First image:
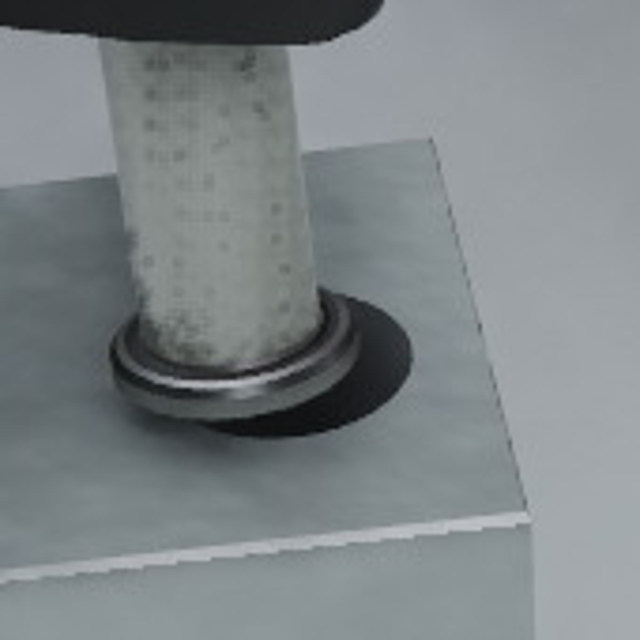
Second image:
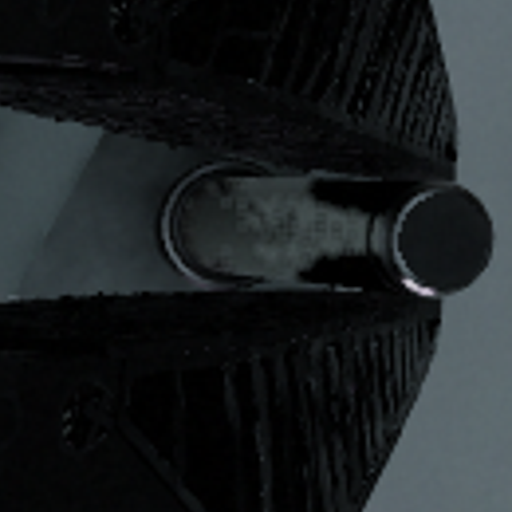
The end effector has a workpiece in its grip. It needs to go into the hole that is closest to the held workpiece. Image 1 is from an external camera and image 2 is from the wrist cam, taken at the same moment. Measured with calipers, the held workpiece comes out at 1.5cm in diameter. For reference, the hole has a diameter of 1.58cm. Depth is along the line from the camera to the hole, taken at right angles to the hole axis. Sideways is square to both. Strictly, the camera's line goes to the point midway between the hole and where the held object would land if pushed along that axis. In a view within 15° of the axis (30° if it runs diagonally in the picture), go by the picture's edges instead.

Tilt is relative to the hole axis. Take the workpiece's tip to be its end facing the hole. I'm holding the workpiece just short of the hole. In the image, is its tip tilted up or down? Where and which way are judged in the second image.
Down
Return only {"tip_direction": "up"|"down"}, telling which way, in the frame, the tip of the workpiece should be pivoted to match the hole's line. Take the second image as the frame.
{"tip_direction": "up"}
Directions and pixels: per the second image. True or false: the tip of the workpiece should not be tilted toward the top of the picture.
False
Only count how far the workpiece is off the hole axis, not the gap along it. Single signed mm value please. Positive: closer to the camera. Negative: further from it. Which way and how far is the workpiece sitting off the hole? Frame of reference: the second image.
2.9
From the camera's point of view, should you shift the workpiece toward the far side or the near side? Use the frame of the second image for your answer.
The far side
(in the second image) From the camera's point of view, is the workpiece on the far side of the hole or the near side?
The near side
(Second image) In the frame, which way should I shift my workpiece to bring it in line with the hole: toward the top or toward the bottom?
top
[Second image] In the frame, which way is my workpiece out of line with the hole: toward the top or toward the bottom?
bottom
